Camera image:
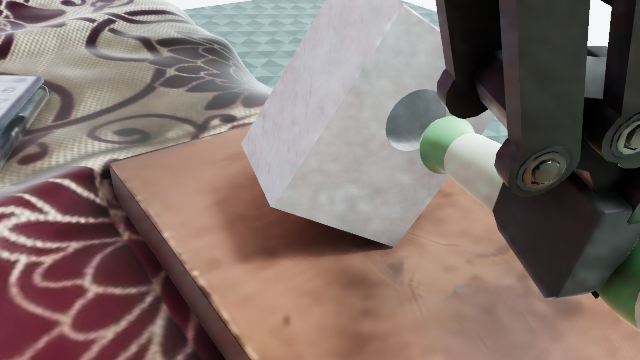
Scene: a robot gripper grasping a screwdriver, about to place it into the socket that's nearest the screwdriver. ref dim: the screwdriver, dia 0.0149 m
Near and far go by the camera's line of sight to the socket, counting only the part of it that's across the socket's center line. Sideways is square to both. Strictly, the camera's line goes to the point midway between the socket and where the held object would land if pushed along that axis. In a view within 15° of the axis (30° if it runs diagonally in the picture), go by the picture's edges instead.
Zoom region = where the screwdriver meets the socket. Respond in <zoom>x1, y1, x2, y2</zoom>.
<zoom>360, 50, 570, 260</zoom>
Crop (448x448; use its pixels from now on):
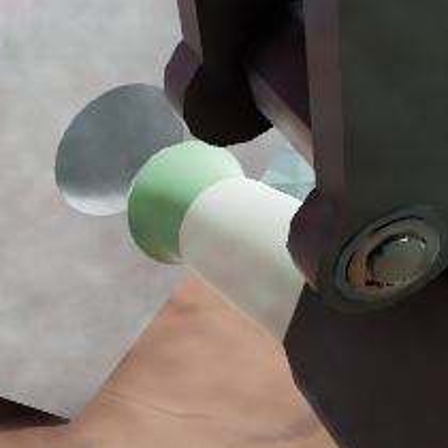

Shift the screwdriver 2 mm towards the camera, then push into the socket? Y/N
No. That move goes the wrong way. Swing the screwdriver's back end 5 degrees down in the image and 14 degrees away from the camera, pivoting on its leading end. Shift the screwdriver 2 mm away from the camera. Then slide it straight in.
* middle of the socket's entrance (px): (120, 151)
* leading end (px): (179, 199)
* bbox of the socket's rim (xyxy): [54, 83, 184, 215]
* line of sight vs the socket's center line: 41 degrees
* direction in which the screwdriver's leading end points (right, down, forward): [-0.22, -0.35, 0.91]
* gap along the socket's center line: 16 mm
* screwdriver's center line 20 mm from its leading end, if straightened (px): (283, 292)
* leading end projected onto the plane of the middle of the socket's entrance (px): (113, 140)
